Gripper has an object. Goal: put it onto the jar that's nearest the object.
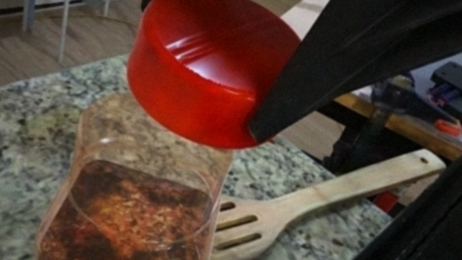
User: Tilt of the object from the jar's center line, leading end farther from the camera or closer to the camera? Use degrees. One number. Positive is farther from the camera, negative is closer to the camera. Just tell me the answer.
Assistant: 7.5
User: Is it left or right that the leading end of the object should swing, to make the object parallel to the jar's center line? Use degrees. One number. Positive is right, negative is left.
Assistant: 3.7
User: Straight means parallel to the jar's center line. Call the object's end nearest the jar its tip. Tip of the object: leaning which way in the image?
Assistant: Left
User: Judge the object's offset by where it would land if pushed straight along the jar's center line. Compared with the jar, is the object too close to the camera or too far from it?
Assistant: Too far
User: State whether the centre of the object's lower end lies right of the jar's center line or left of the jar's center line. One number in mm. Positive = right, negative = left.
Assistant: 12
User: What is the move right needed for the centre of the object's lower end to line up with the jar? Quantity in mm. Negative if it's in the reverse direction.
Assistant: -12
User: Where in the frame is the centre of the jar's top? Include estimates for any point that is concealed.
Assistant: (158, 135)
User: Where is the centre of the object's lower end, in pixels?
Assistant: (209, 87)
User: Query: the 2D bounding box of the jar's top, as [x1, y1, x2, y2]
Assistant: [77, 90, 233, 191]
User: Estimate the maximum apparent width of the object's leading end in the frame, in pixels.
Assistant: 169 px
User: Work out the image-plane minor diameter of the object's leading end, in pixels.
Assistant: 103 px
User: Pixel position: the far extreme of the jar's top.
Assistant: (172, 94)
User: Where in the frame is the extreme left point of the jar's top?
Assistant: (80, 112)
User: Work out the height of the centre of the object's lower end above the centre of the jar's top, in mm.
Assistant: 11 mm
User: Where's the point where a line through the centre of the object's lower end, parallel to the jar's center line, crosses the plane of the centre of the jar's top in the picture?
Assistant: (201, 113)
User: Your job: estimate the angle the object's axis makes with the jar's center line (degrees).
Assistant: 8.3°
